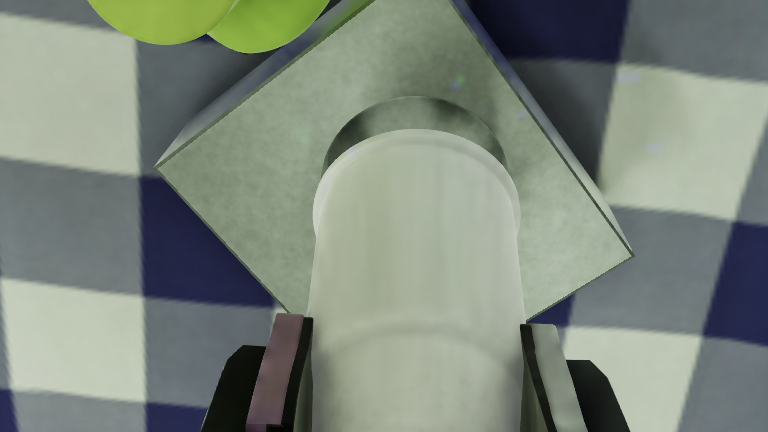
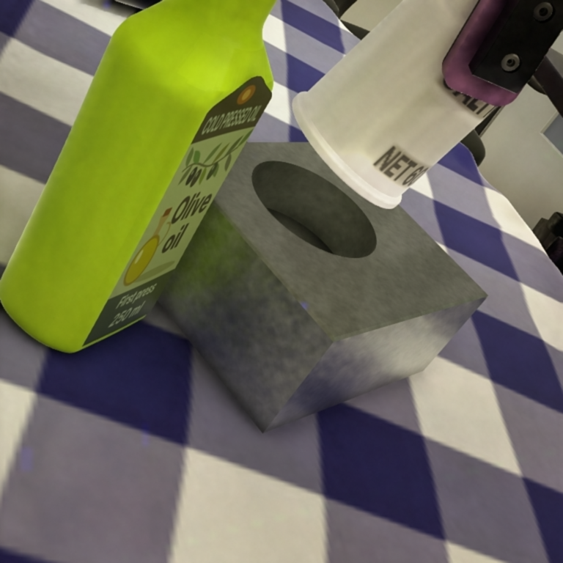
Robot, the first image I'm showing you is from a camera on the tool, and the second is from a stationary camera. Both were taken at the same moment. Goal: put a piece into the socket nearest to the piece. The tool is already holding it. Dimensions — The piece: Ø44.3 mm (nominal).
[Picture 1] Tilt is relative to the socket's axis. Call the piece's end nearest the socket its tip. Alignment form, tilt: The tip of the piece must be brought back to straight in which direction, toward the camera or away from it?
The tip must be brought back 14° away from the camera.
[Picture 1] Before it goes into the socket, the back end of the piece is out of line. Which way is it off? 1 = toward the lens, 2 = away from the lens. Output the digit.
2
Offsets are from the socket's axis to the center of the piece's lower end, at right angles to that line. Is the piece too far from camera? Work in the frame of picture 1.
No
